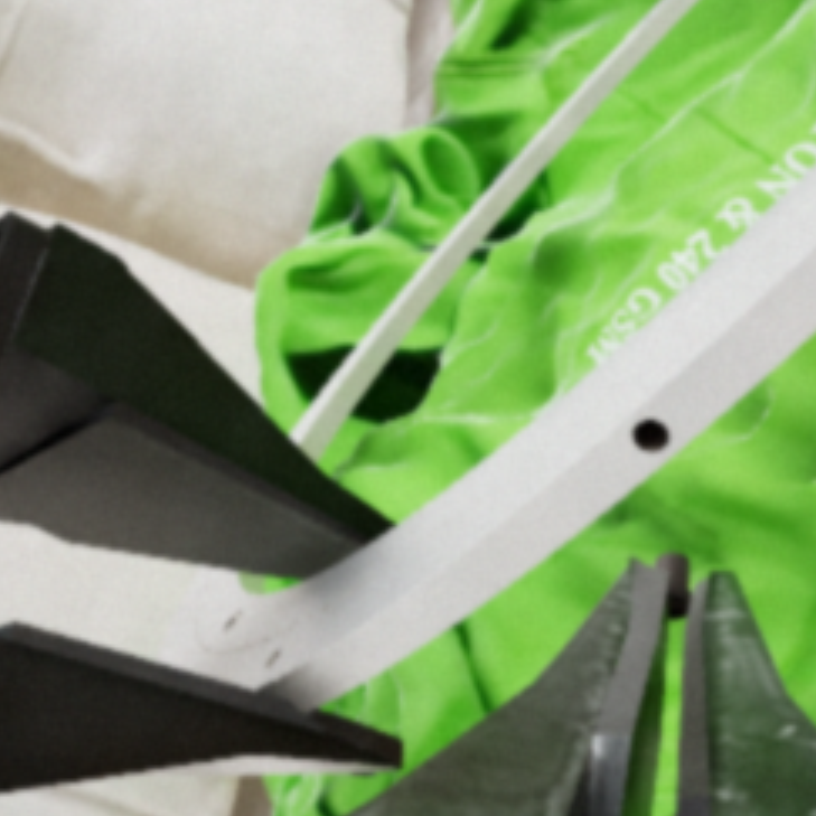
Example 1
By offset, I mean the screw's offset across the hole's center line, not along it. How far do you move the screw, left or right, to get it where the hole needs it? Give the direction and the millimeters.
5 mm left
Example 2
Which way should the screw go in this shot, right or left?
It should go left.
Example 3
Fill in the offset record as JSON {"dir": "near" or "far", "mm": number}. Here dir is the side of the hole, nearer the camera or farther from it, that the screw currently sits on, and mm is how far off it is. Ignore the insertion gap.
{"dir": "far", "mm": 12}
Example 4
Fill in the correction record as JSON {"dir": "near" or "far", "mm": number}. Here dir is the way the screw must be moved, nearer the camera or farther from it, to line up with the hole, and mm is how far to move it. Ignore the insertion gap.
{"dir": "near", "mm": 12}
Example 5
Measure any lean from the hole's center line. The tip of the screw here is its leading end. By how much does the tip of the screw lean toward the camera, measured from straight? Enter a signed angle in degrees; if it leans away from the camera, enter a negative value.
9°
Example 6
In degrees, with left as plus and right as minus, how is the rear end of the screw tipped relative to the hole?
-5°
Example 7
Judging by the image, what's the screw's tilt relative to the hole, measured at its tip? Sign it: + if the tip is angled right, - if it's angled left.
-5°
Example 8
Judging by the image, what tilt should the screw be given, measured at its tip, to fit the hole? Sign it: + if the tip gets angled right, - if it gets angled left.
5°
